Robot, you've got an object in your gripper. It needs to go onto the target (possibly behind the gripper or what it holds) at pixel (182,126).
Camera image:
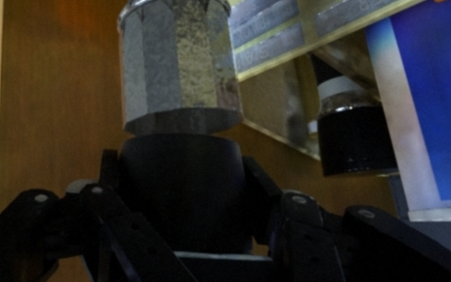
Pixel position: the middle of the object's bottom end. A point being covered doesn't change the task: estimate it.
(178, 145)
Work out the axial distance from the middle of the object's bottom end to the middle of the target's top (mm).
6
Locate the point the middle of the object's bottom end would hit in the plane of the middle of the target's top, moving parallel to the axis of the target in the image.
(177, 132)
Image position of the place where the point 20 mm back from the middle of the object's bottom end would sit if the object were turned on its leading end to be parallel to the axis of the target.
(182, 191)
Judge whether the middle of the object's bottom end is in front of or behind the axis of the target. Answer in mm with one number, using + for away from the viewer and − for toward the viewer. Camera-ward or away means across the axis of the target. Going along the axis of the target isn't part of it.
10
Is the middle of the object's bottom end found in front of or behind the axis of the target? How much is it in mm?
10 mm behind
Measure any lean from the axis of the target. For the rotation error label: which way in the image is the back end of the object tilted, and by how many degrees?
Left, 5.3°
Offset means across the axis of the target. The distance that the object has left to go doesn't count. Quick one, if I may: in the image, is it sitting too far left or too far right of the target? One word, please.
left
